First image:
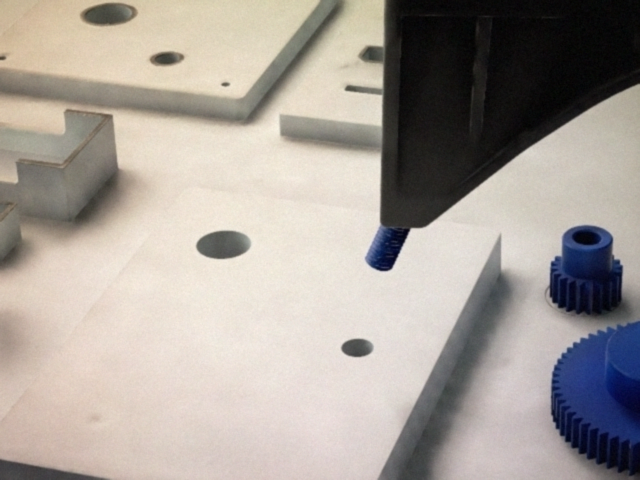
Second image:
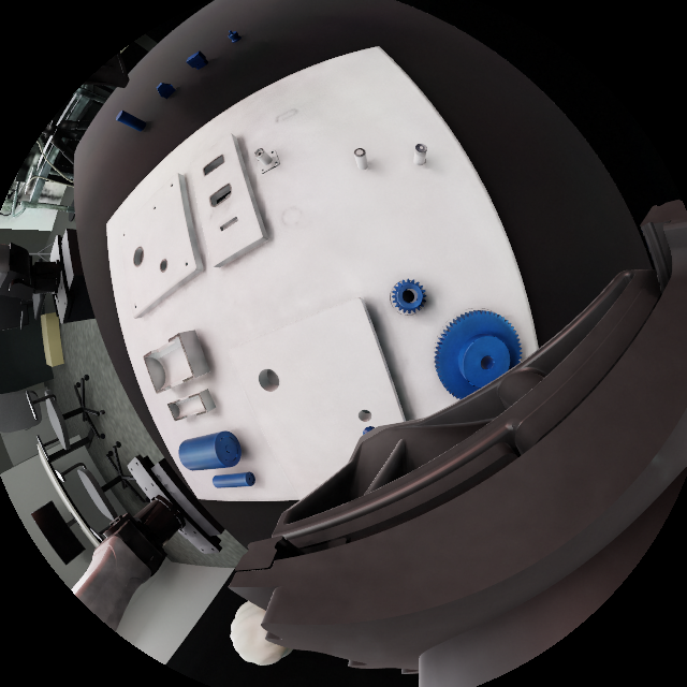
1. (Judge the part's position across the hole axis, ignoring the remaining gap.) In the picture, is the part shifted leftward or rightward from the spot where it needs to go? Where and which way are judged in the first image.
It's shifted rightward.
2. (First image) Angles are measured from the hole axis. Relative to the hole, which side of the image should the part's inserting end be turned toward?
Right
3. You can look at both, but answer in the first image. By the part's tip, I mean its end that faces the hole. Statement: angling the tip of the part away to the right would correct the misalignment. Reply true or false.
true
